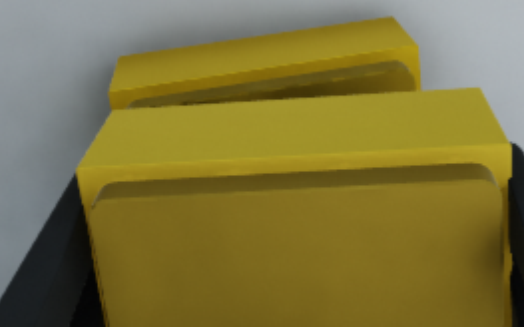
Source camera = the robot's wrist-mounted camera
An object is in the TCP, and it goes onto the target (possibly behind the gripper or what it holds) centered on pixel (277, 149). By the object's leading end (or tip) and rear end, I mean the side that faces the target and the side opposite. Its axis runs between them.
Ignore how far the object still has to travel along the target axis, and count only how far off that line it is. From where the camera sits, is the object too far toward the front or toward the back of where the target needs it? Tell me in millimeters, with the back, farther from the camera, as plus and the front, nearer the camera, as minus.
-2.5 mm
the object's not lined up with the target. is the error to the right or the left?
to the right
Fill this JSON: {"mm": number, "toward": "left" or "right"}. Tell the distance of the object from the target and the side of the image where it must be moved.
{"mm": 2.8, "toward": "left"}
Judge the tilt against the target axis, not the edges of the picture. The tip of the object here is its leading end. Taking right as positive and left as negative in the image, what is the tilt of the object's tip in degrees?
10°
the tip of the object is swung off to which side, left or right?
right
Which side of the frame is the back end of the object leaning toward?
Left
